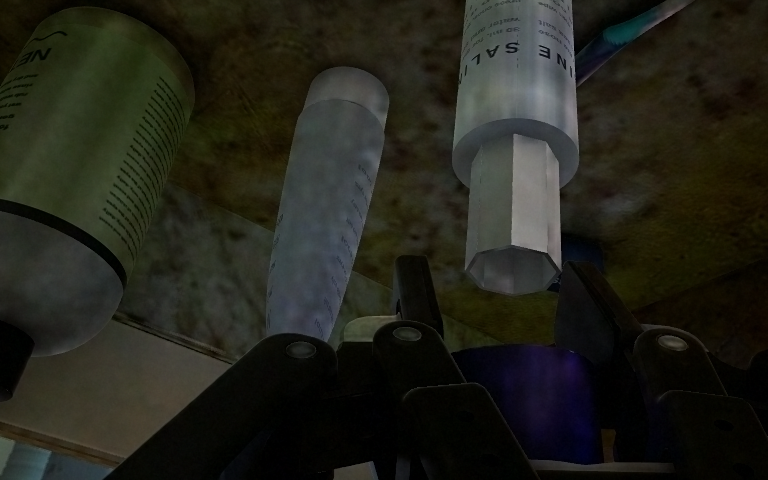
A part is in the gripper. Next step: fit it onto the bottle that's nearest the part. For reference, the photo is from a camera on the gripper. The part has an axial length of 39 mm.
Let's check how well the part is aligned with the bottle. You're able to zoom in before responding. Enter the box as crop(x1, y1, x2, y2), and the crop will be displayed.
crop(270, 100, 650, 480)
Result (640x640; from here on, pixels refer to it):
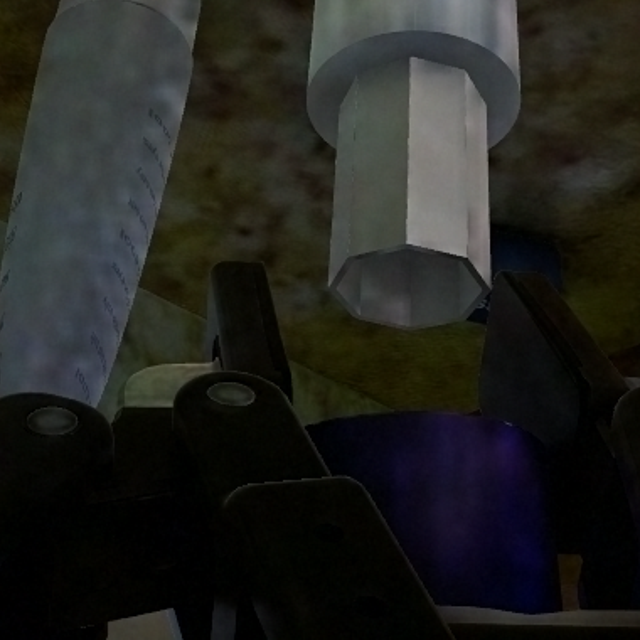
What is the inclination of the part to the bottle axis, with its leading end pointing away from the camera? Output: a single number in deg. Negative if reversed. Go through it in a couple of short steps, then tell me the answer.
Leading end at (400, 457)
10 mm back along its center line: (405, 537)
If it were straight, that would be at (398, 534)
The difference has a component of 3.9 px further from the camera
At about 3.12 px/mm, that's 3.9 / 3.12 = 1.2 mm
Its tail end leans asin(1.2 / 10) = 7° that way, so its leading end points nearer to the camera
Answer: -7
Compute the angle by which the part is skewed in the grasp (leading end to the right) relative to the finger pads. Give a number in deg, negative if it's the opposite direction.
1
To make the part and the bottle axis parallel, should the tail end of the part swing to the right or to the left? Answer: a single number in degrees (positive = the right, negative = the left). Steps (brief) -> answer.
Leading end at (400, 457)
10 mm back along its center line: (405, 537)
If it were straight, that would be at (398, 534)
The difference has a component of 6.9 px to the right
At about 8.41 px/mm, that's 6.9 / 8.41 = 0.8 mm
Its tail end leans asin(0.8 / 10) = 5° that way, so its leading end points to the left
Answer: -5
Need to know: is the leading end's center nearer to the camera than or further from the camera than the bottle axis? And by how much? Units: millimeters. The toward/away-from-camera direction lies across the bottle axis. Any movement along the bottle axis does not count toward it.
12.2 mm nearer
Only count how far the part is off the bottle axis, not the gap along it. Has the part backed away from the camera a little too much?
No
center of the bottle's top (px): (408, 289)
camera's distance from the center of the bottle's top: 18.2 cm
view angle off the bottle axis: 57°
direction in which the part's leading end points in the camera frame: [0.02, -0.88, 0.47]
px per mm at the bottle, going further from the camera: 3.6
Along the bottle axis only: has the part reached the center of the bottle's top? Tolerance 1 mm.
no
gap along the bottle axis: 32.9 mm
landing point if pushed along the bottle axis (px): (404, 242)
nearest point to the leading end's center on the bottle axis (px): (404, 497)
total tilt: 9°
